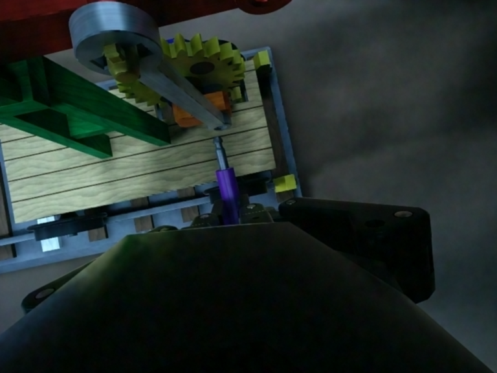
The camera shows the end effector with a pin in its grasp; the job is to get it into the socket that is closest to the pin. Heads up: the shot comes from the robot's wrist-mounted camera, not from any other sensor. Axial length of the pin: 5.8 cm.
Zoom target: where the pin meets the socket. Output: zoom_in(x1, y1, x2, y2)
zoom_in(160, 100, 260, 200)
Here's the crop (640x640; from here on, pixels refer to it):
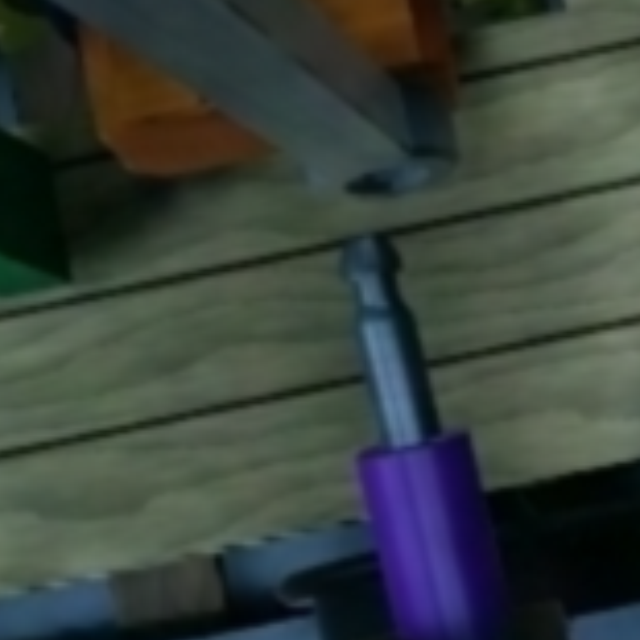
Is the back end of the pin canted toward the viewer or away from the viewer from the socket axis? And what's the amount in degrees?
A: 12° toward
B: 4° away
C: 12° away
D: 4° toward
C
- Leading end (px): [363, 237]
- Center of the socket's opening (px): [386, 180]
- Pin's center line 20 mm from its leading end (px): [412, 444]
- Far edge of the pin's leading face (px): [363, 238]
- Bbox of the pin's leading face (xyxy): [336, 231, 390, 243]
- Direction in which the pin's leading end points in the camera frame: [-0.22, -0.96, -0.19]
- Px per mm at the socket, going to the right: 10.5
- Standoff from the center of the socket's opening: 5.6 mm
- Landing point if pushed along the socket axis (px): [351, 179]
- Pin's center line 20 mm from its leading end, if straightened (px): [407, 445]
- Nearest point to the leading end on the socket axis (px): [398, 237]
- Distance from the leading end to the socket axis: 4.3 mm
